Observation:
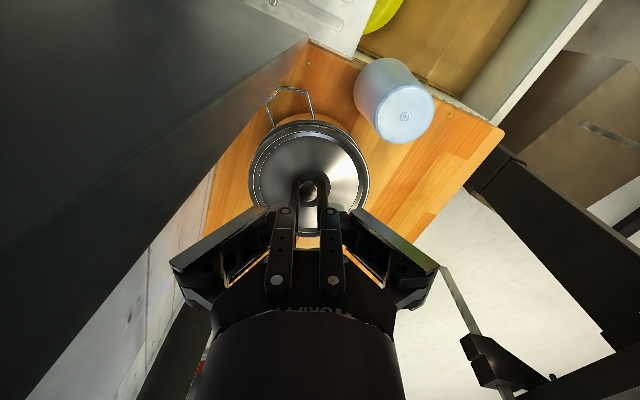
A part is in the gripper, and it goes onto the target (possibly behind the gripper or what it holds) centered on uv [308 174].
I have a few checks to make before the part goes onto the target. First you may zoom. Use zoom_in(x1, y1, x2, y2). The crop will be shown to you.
zoom_in(190, 80, 390, 280)
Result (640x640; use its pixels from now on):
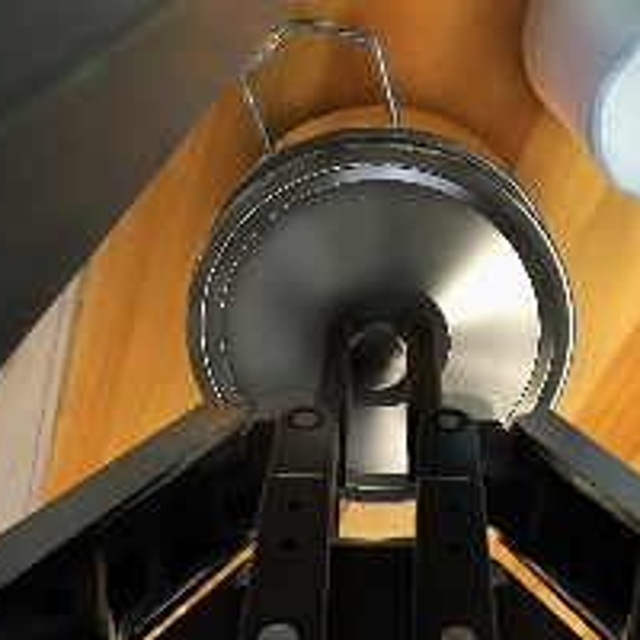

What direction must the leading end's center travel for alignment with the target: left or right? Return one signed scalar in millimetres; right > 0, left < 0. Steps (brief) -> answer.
Leading end at (381, 338), target at (380, 302)
Gap along the axis ≈ 17.7 mm
Pushed straight on, it lands at (382, 303)
Its miss has a component of 1.8 px right
Scale that way ≈ 3.65 px/mm
Offset = 1.8 / 3.65 = 0.5 mm
Answer: -0.5

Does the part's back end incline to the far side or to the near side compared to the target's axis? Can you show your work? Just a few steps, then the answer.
If it were straight, the part would be seen about 33° from end-on
It's seen about 23° from end-on
Its back end leans 33 - 23 = 10° to the near side, so its leading end points to the far side
Answer: Near side
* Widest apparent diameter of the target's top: 360 px
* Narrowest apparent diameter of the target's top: 311 px
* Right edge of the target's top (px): (558, 309)
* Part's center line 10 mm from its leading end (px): (380, 354)
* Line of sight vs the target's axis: 30°
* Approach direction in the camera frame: [-0.02, -0.59, 0.81]
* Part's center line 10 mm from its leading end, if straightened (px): (380, 360)
